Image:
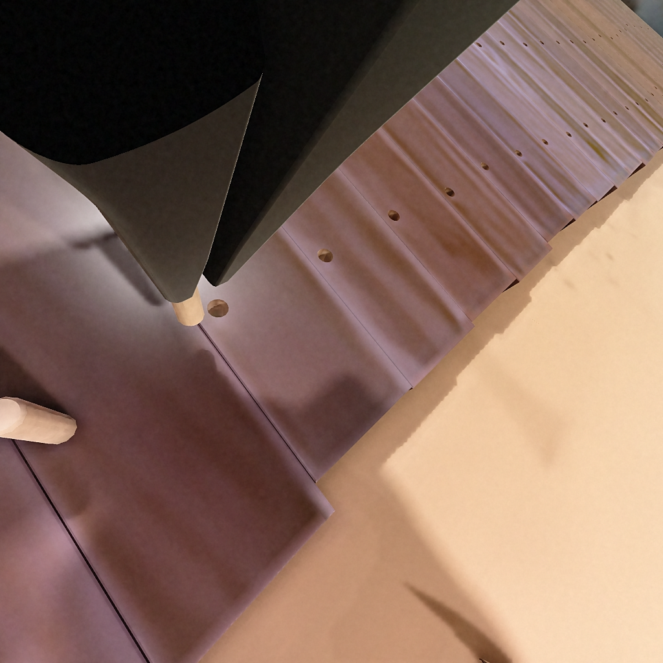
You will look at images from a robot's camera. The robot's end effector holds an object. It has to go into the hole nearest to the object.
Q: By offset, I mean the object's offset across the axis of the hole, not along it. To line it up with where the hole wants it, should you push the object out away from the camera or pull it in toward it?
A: Push out
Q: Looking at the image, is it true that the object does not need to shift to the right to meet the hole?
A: No
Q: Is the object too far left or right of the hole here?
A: left
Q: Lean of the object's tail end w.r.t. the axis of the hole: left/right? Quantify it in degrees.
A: Left, 5.7°
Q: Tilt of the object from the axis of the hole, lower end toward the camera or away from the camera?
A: Toward
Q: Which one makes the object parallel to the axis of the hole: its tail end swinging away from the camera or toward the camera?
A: Toward
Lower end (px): (191, 317)
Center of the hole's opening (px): (217, 308)
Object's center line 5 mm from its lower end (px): (186, 302)
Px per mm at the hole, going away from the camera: 3.4
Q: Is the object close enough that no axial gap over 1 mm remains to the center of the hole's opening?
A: No
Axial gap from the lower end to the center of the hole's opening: 9.6 mm
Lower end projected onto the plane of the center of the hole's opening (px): (194, 333)
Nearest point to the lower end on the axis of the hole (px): (218, 290)
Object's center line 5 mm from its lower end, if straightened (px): (189, 307)
